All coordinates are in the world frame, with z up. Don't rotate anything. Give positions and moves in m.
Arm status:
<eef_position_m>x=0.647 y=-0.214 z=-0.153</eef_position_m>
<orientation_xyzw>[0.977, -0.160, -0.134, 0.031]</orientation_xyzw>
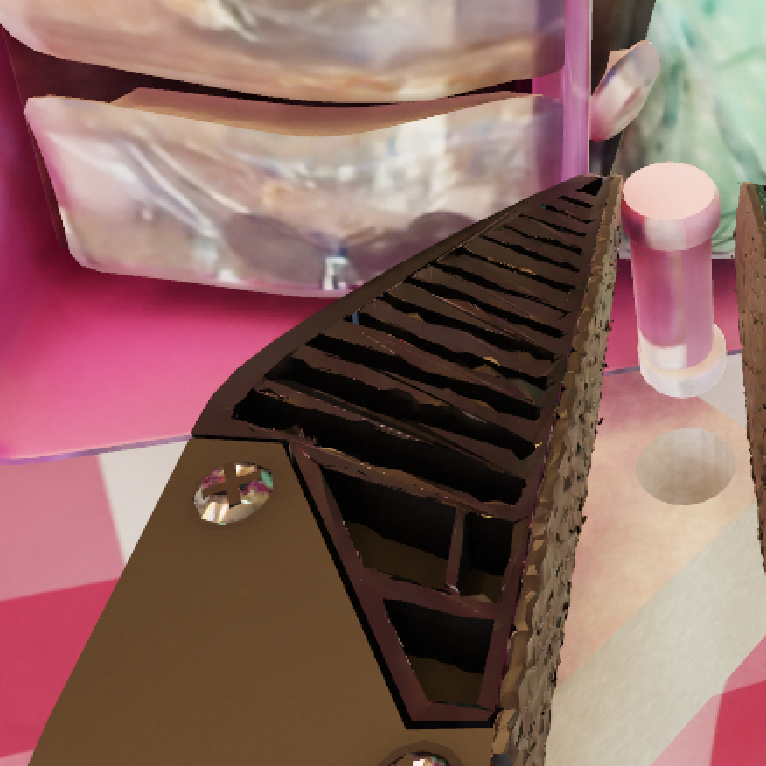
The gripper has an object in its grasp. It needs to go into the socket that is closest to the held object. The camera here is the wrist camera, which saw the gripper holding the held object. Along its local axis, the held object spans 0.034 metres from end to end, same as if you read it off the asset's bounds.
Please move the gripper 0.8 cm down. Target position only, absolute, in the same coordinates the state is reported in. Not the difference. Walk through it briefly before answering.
Now at x=0.647 y=-0.214 z=-0.153
Move by x=0.000 y=0.000 z=-0.008
x: 0.647 + 0.000 = 0.647
y: -0.214 + 0.000 = -0.214
z: -0.153 - 0.008 = -0.161
So: x=0.647 y=-0.214 z=-0.161
